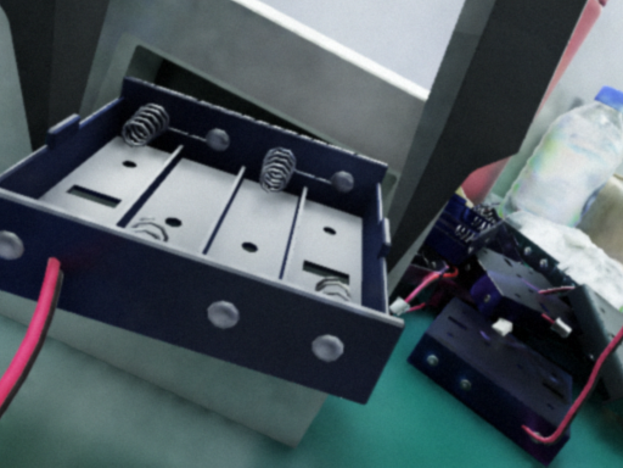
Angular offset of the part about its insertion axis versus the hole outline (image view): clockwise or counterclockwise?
counterclockwise

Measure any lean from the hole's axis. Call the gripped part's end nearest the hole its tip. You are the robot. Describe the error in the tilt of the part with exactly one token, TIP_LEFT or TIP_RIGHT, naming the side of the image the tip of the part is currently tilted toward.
TIP_RIGHT

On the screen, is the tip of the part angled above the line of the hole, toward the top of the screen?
Yes

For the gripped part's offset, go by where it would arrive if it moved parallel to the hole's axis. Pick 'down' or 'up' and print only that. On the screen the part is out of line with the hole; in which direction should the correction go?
down
